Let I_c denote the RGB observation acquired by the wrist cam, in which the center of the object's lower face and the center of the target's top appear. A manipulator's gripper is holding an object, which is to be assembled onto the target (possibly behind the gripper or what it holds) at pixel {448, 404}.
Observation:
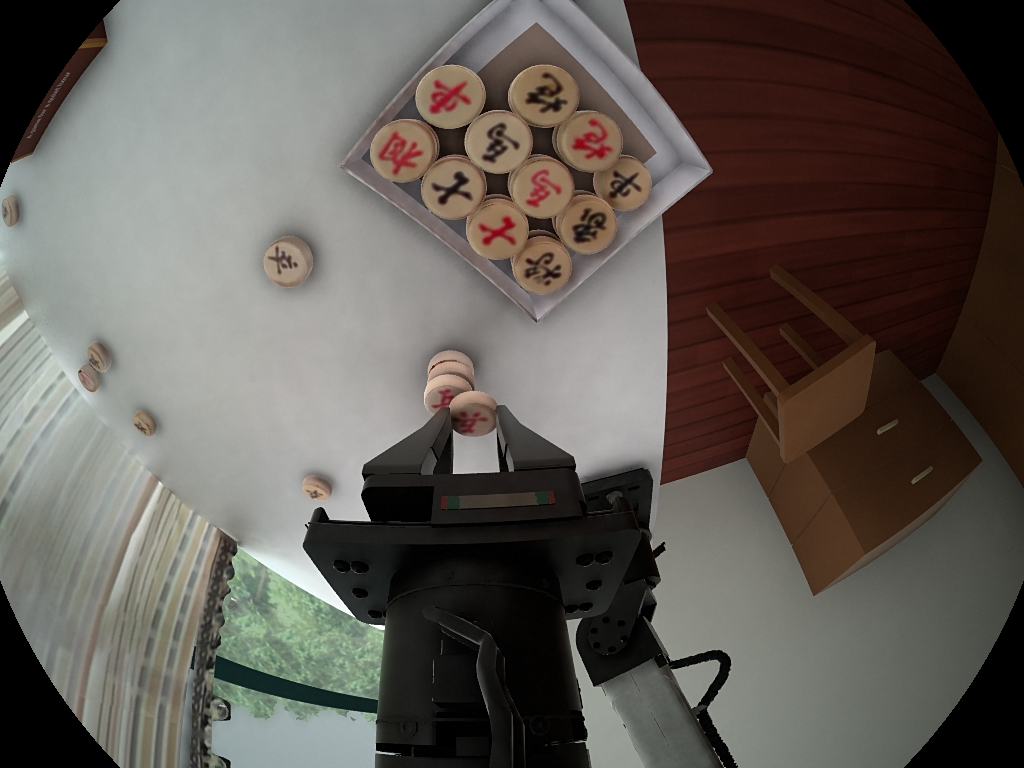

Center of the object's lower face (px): (473, 407)
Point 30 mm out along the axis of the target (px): (445, 447)
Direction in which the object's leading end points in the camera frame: [-0.08, -0.66, 0.75]
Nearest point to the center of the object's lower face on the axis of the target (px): (448, 407)
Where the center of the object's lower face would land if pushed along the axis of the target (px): (473, 404)
